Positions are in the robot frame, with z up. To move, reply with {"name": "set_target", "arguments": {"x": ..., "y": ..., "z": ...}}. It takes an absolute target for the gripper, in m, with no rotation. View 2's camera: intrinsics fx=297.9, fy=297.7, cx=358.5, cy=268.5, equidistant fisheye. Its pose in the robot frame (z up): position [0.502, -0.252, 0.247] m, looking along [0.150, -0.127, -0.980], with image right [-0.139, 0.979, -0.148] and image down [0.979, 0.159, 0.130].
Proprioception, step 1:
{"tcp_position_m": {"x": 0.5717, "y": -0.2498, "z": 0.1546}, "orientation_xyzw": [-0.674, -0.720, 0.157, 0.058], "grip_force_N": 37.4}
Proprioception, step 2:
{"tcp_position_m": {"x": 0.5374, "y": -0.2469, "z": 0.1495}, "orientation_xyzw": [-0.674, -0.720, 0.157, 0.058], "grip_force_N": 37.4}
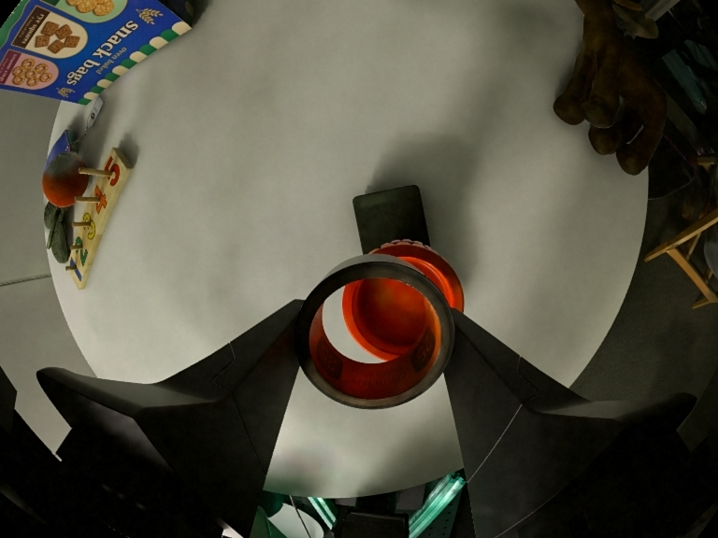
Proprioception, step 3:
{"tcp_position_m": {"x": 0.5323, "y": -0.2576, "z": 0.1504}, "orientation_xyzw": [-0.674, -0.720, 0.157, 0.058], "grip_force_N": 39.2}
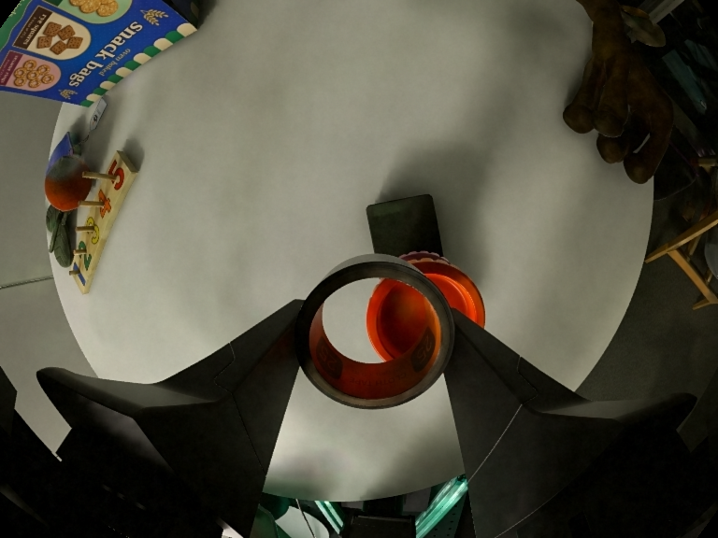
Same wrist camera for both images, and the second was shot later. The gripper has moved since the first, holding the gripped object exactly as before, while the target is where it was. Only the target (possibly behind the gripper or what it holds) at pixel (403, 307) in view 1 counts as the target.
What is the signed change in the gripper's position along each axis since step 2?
{"x": -0.0051, "y": -0.0107, "z": 0.0009}
